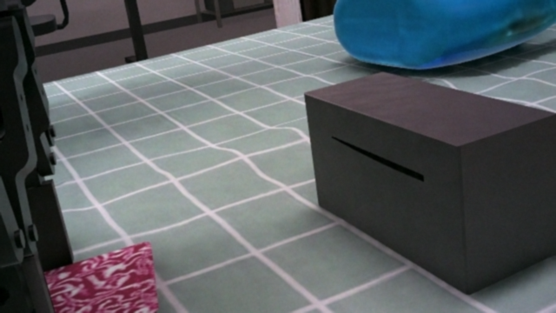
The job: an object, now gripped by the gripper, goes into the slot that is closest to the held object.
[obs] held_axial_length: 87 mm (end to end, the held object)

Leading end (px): [154, 273]
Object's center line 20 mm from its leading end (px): [99, 289]
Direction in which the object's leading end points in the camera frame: [0.95, -0.28, 0.13]
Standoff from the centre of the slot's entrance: 80 mm
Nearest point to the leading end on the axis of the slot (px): [160, 224]
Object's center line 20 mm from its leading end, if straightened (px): [99, 291]
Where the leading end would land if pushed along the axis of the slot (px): [345, 206]

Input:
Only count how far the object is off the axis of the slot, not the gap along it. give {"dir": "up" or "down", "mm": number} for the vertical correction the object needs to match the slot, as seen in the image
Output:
{"dir": "up", "mm": 15}

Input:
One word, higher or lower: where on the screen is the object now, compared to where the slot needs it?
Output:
lower

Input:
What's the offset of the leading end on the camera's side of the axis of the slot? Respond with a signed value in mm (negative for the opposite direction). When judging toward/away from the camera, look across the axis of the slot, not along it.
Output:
-34

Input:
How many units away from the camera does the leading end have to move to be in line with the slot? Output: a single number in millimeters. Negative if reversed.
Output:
-34

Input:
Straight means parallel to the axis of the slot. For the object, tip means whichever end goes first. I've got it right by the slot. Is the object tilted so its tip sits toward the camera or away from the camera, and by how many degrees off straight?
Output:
Tip toward the camera, 15°

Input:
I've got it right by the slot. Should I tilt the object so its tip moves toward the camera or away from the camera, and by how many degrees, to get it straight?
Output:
Tip away from the camera, 15°
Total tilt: 15°
